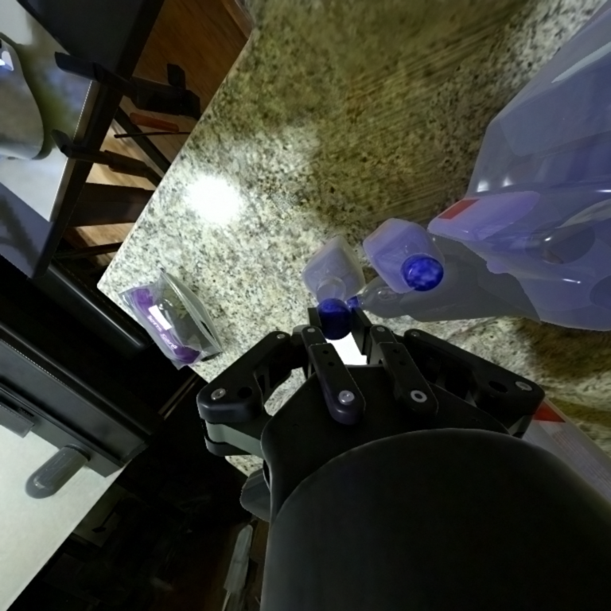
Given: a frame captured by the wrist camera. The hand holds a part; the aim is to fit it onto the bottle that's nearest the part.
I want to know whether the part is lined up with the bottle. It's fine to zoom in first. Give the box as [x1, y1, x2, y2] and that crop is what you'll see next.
[280, 240, 380, 340]
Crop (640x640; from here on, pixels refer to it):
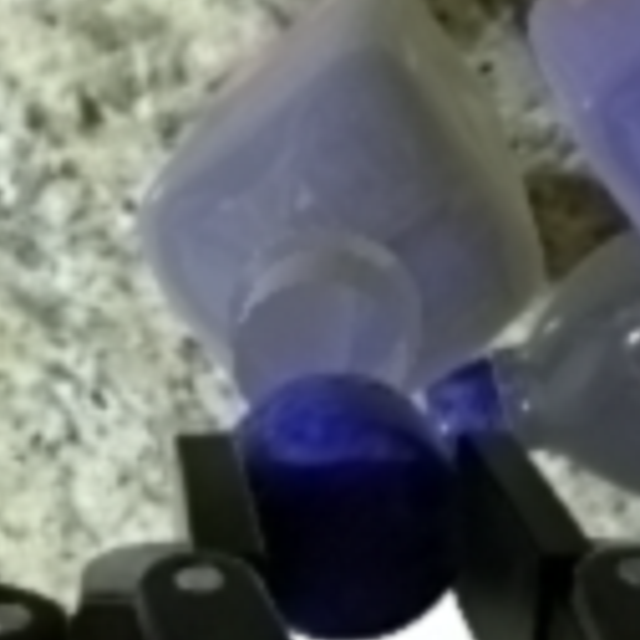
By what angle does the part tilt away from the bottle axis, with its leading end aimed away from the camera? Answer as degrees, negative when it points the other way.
2.8
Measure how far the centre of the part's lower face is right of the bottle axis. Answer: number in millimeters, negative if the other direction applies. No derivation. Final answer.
3.6
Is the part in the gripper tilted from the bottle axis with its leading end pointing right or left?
Left
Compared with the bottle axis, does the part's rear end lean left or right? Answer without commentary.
Right
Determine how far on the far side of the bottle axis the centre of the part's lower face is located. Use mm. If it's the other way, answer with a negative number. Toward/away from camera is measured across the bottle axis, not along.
5.2
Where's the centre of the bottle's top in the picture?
[318, 363]
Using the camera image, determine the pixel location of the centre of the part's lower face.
[330, 479]
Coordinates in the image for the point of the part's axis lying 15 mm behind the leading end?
[348, 532]
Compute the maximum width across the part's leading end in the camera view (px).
231 px
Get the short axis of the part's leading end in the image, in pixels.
205 px
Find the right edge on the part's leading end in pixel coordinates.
[443, 484]
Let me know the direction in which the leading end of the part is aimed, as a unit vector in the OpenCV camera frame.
[-0.03, -0.39, 0.92]
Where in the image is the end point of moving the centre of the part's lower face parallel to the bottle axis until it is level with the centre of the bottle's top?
[338, 397]
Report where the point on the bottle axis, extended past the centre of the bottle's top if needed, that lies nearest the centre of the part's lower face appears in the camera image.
[307, 441]
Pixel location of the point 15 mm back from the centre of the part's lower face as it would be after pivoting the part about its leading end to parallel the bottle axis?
[324, 535]
